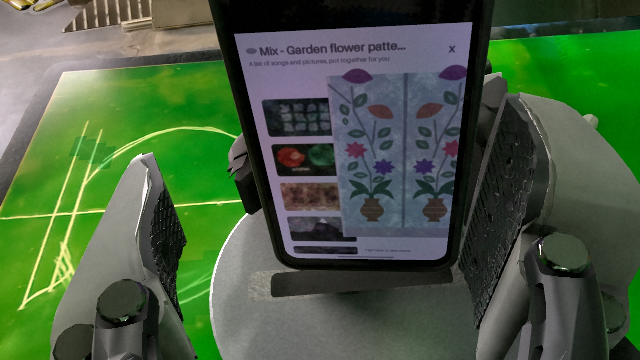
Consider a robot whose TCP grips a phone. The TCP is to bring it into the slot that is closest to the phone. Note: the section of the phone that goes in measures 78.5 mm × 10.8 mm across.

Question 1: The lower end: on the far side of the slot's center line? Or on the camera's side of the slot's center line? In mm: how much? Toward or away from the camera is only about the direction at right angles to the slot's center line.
Far side, 6.2 mm

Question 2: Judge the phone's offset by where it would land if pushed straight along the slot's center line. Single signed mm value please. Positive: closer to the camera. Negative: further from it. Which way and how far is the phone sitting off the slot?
-6.2

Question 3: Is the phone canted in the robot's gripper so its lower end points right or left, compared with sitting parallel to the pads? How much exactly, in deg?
0°

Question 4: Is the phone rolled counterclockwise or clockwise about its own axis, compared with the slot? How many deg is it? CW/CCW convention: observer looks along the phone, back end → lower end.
Clockwise, 9°

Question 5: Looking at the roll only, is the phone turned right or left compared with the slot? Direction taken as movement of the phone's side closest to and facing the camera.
Left

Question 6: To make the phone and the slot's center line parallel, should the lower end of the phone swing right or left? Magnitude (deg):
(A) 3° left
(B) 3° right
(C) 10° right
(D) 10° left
A

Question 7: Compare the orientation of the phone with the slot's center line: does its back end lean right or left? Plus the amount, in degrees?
Left, 3°

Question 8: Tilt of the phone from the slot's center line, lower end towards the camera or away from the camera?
Towards

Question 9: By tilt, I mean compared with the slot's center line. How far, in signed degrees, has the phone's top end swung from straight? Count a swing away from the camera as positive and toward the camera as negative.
+5°

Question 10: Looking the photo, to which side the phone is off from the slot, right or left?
Right

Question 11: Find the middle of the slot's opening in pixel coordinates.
(360, 278)

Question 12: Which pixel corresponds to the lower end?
(365, 263)

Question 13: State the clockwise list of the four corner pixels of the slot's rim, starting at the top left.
(270, 273), (447, 258), (454, 282), (270, 297)

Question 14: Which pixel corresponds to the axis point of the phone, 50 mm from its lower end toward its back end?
(360, 182)

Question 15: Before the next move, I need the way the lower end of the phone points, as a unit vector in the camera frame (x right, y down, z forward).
[0.10, 0.72, 0.68]

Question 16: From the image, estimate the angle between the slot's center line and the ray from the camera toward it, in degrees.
30°

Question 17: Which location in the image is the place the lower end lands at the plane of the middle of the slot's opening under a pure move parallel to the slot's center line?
(365, 265)

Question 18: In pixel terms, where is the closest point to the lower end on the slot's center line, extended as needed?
(361, 275)
